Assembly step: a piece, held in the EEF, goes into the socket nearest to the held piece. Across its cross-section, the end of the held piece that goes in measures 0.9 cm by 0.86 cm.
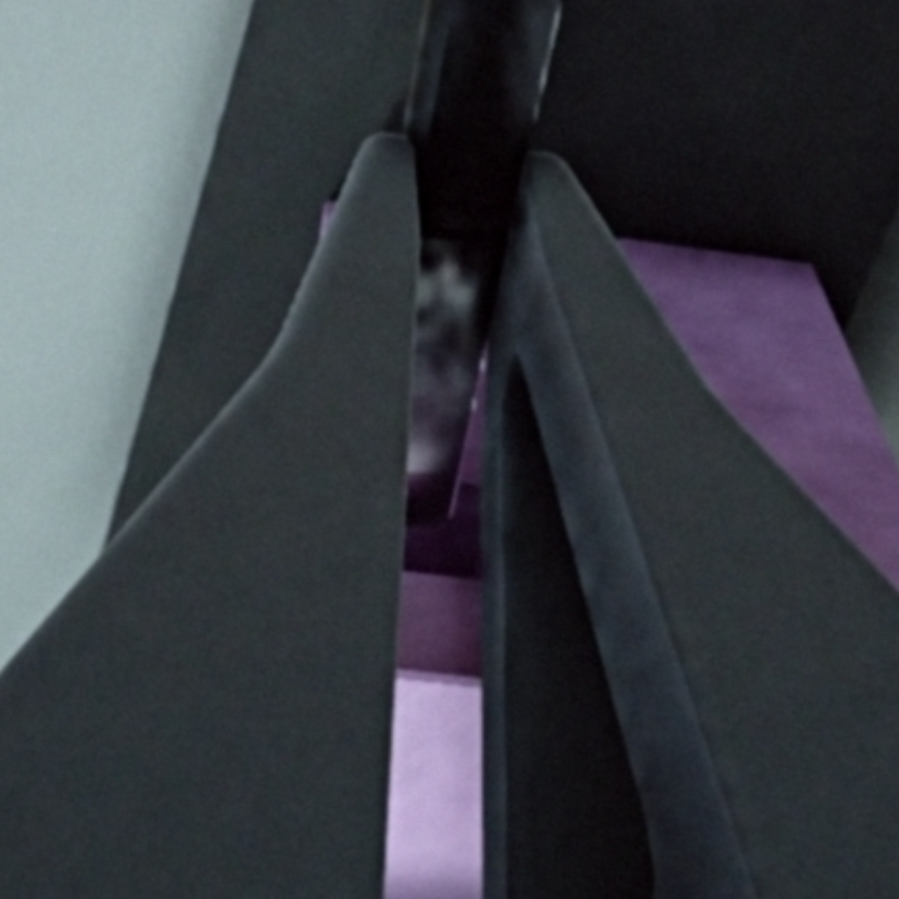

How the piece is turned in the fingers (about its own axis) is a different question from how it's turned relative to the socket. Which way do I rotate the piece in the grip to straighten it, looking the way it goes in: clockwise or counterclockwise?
clockwise

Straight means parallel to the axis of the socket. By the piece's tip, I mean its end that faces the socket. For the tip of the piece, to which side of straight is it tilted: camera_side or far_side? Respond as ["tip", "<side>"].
["tip", "far_side"]

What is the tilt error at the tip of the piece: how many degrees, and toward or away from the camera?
9° away from the camera

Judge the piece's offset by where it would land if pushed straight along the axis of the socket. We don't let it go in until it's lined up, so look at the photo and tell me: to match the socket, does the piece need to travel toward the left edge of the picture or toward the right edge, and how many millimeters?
Toward the right edge, 4 mm

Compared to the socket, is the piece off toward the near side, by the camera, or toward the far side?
Toward the far side, 2 mm.

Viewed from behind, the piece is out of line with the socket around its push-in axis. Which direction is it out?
Counterclockwise

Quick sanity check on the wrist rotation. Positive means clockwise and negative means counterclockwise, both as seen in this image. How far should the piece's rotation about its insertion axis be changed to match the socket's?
6°

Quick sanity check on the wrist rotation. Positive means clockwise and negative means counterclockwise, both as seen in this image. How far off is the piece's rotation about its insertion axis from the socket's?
-6°
